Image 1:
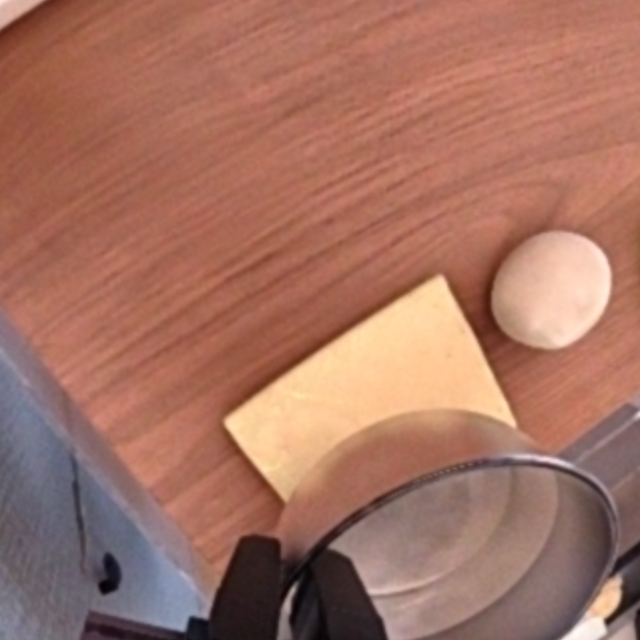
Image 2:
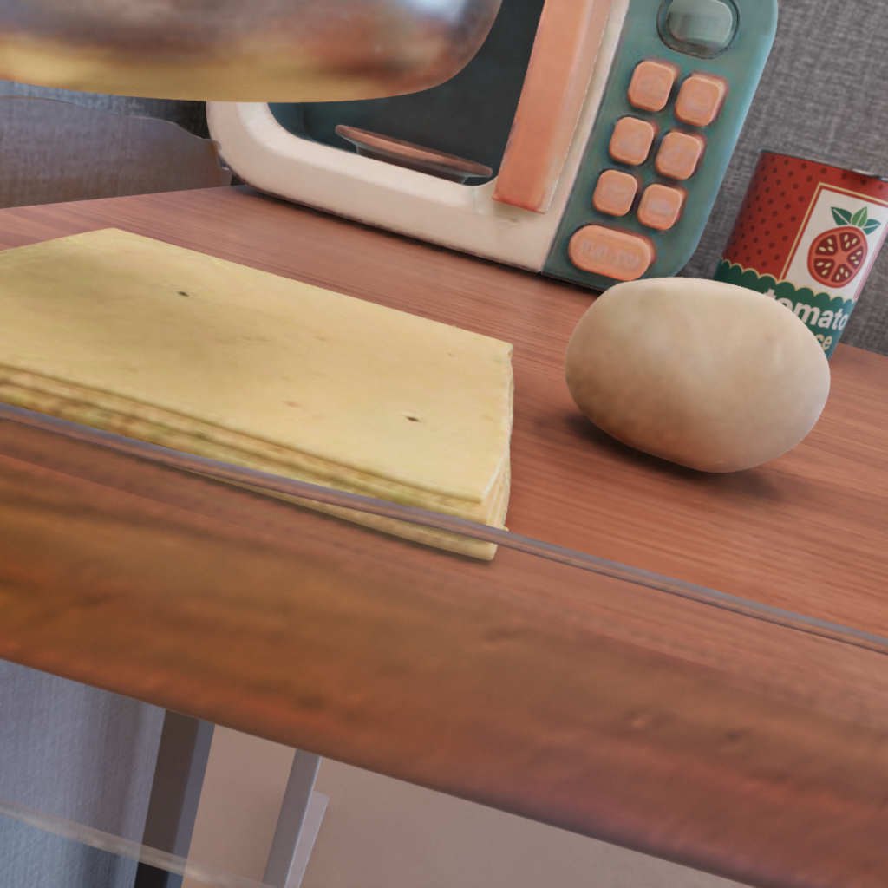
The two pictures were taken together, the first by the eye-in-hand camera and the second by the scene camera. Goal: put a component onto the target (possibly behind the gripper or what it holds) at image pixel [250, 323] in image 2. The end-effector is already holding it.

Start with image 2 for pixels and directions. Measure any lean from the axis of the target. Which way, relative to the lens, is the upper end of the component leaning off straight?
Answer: Toward the lens

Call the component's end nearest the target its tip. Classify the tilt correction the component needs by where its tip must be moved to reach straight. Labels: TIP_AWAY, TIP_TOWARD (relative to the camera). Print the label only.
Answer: TIP_TOWARD

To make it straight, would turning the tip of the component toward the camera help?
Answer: Yes

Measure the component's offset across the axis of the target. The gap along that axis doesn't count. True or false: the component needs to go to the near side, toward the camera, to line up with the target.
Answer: True

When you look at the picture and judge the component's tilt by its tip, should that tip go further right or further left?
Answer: The tip should go further left.

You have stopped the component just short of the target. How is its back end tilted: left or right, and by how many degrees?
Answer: Left, 12°

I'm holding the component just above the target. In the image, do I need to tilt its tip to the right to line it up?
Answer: No

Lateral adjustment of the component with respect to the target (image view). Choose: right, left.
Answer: Right

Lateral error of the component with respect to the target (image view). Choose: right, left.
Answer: Left

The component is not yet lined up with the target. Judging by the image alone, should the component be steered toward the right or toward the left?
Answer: Toward the right
